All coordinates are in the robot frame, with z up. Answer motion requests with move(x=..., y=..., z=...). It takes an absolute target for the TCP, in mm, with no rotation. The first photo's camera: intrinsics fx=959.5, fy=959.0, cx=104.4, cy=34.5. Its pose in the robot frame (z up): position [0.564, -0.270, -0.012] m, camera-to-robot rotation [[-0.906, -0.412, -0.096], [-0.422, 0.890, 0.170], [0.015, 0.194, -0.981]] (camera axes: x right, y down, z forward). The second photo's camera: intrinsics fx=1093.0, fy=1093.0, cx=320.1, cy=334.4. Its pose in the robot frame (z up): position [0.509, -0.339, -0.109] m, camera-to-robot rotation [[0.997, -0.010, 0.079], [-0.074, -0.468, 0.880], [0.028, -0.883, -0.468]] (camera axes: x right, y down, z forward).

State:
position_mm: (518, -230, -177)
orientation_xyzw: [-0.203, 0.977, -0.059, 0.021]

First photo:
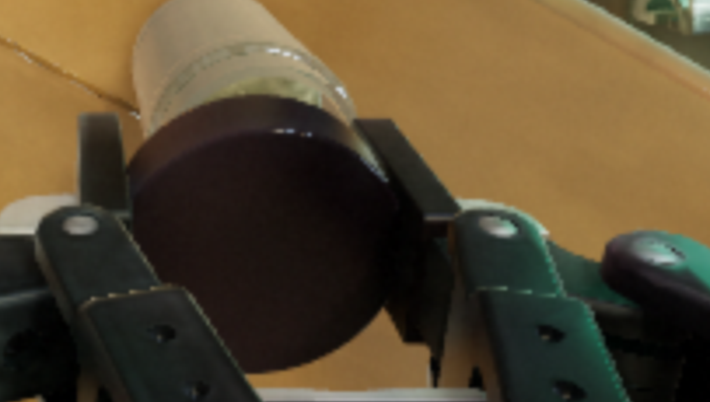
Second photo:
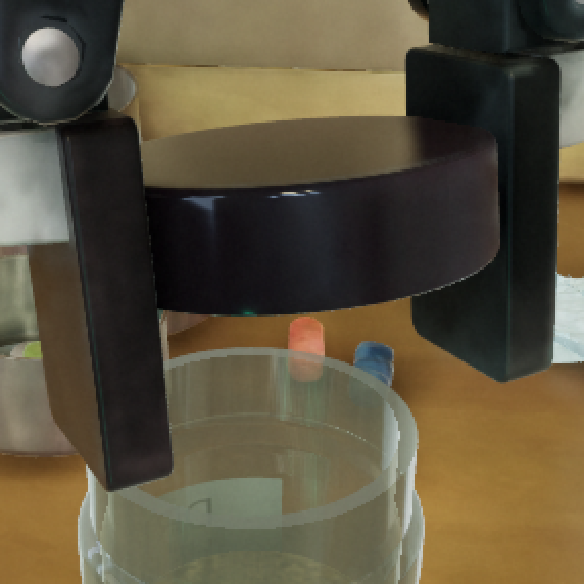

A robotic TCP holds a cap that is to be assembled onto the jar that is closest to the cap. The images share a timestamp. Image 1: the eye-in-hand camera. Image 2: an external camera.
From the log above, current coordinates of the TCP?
(518, -230, -177)
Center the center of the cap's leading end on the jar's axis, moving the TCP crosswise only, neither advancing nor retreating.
move(x=513, y=-234, z=-177)
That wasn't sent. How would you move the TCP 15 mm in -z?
move(x=518, y=-230, z=-192)
